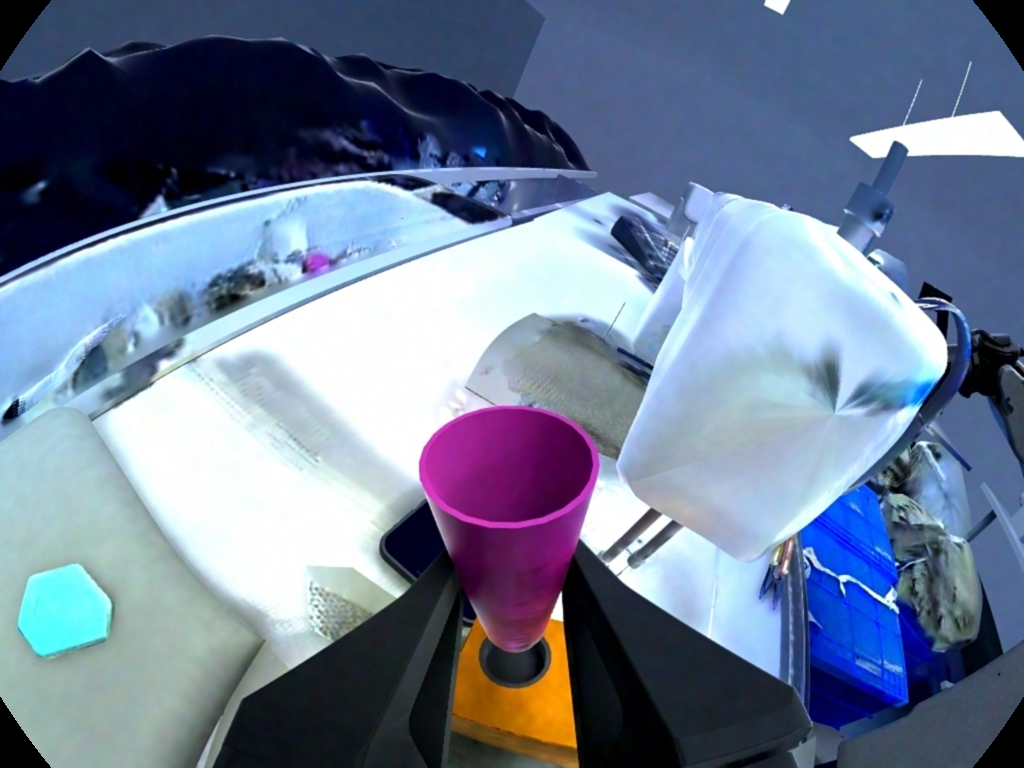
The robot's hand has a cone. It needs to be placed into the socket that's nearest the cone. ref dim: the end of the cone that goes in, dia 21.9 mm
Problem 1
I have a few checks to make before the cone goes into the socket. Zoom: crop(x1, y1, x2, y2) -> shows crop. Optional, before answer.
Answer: crop(390, 488, 670, 768)
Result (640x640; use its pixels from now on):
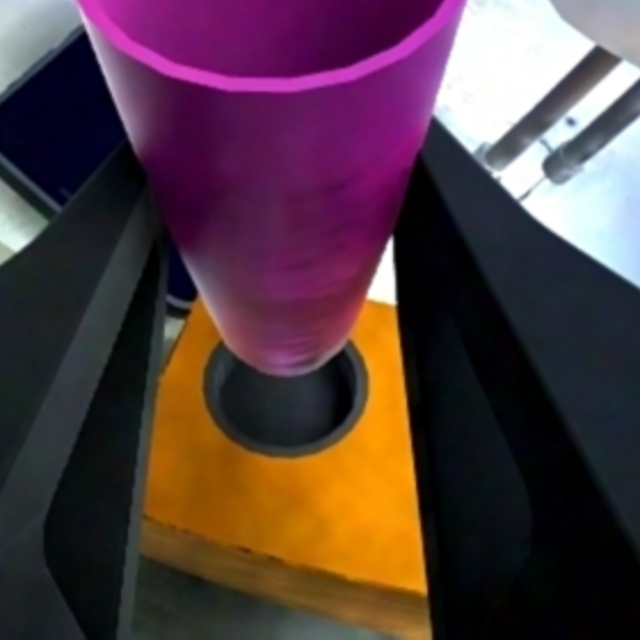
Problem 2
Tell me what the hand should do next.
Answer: It's lined up and straight, so push it straight in.
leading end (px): (286, 327)
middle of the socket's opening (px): (286, 383)
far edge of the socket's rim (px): (287, 322)
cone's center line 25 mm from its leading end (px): (284, 255)
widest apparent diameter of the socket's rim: 143 px
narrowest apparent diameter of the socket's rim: 125 px
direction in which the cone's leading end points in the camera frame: [0.02, 0.85, 0.53]
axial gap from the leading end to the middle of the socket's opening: 27.7 mm
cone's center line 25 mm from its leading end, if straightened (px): (288, 256)
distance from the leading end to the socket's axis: 0.5 mm
